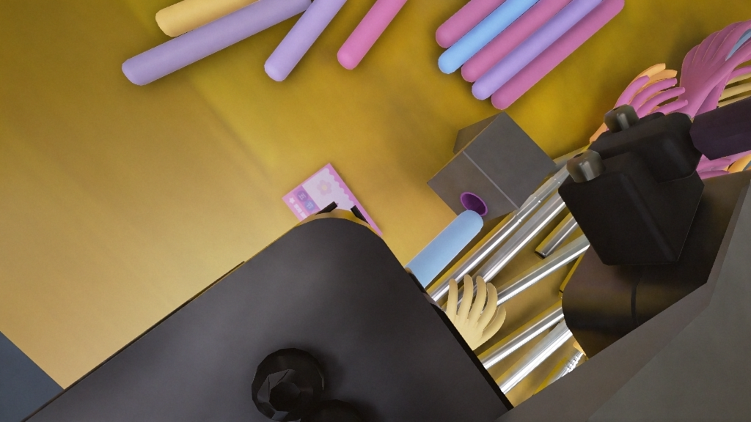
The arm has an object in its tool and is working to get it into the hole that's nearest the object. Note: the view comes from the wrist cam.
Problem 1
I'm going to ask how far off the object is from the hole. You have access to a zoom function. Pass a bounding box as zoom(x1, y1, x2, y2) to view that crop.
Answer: zoom(400, 160, 530, 290)
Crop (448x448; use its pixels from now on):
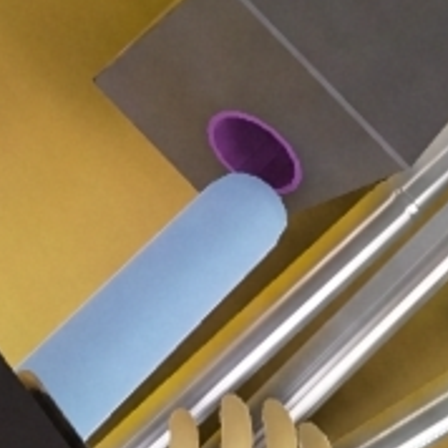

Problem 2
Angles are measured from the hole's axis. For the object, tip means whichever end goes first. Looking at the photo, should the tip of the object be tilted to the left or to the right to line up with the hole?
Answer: To the left.

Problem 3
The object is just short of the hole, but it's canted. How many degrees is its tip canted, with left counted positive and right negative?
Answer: -3°

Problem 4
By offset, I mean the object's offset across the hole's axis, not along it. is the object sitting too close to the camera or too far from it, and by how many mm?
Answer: too far from the camera, 1.7 mm

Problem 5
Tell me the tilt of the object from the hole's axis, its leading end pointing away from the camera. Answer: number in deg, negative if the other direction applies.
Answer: +5

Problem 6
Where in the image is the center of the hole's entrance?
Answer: (253,153)

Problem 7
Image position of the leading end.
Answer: (255,201)

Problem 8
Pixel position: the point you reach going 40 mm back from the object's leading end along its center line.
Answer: (78,375)

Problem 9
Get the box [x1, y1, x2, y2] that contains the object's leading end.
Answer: [221, 169, 290, 233]

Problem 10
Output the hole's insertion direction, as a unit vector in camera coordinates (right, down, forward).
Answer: [0.69, -0.64, 0.34]

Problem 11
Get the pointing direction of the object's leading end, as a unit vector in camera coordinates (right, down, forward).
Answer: [0.72, -0.57, 0.40]

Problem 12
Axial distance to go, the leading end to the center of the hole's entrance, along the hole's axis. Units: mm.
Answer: 5.1 mm

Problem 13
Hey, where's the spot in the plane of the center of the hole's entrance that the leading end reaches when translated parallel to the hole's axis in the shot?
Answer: (275,179)

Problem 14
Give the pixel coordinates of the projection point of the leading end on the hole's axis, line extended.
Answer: (233,175)

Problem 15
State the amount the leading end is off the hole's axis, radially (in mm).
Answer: 5.2 mm
